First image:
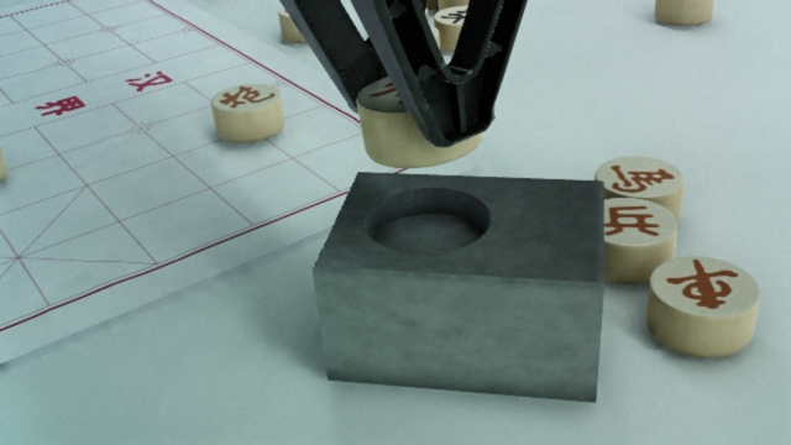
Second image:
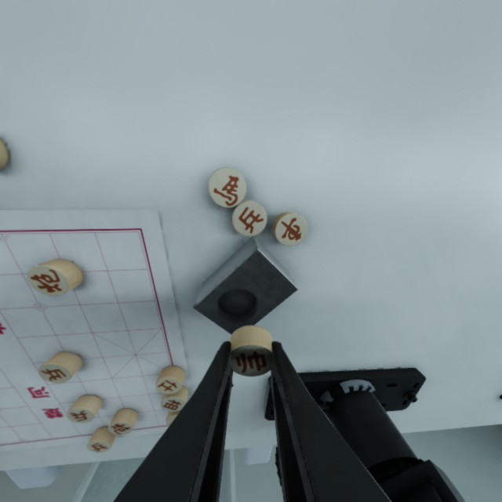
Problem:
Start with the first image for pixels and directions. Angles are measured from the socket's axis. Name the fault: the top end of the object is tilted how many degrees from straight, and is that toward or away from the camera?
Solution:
2.8 degrees away from the camera

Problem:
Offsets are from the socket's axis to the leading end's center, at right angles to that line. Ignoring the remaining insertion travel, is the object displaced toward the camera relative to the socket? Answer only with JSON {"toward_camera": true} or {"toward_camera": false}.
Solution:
{"toward_camera": true}

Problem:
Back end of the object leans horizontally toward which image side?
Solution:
Left
